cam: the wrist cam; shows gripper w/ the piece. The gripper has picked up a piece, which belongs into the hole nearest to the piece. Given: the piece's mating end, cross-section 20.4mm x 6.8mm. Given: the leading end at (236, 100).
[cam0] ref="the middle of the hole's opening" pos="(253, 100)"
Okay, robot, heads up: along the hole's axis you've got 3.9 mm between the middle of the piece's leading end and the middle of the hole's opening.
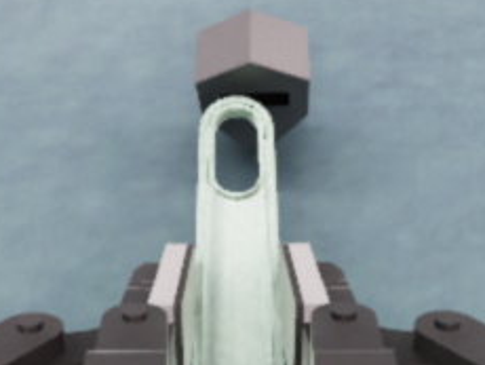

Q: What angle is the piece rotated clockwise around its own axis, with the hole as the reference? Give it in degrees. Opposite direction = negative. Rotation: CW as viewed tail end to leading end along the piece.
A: 4
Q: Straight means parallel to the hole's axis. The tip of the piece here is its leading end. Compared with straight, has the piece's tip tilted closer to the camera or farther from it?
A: Closer to the camera.
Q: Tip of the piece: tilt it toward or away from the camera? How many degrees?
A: Away, 4°
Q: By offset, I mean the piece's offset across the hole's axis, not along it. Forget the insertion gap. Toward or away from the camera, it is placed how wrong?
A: Too much toward the camera
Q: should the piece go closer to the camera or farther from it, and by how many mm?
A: farther from the camera, 6 mm
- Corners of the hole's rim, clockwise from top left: (216, 94), (289, 92), (289, 105), (219, 107)
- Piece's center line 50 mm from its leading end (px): (237, 272)
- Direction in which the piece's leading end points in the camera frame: [-0.01, -0.88, 0.48]
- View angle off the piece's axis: 61 degrees
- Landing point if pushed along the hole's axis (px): (236, 89)
